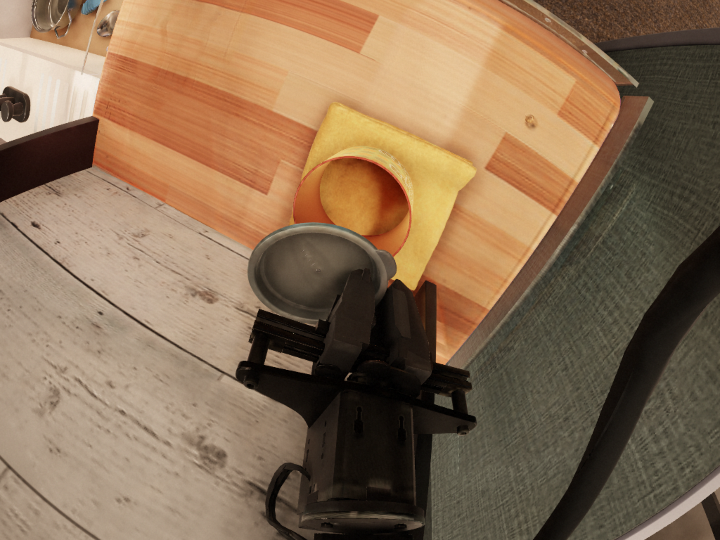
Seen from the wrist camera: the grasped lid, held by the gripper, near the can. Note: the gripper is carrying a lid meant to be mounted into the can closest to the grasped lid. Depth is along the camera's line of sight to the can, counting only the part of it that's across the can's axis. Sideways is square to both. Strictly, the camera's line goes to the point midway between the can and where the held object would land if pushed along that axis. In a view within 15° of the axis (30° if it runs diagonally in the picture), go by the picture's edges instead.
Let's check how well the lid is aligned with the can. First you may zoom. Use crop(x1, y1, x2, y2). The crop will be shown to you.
crop(170, 100, 470, 400)
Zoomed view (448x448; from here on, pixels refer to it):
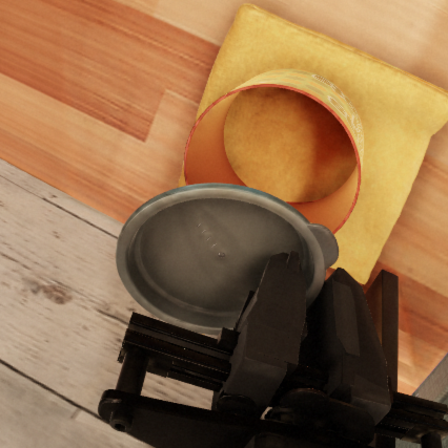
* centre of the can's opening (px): (269, 173)
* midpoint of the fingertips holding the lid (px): (301, 285)
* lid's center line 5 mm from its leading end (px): (220, 268)
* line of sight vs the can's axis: 20.4°
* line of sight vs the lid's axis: 44.9°
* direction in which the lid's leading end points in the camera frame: [-0.02, -0.70, 0.72]
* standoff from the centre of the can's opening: 28.7 mm
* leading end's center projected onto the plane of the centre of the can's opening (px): (241, 222)

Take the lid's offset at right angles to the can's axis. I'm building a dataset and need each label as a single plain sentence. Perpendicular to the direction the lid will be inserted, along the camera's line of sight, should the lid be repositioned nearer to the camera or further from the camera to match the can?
It should be repositioned nearer to the camera.

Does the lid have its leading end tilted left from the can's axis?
yes

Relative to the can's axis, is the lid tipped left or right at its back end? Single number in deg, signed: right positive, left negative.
17.5

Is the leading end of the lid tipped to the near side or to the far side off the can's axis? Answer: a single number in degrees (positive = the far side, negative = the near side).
-11.1
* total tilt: 20.7°
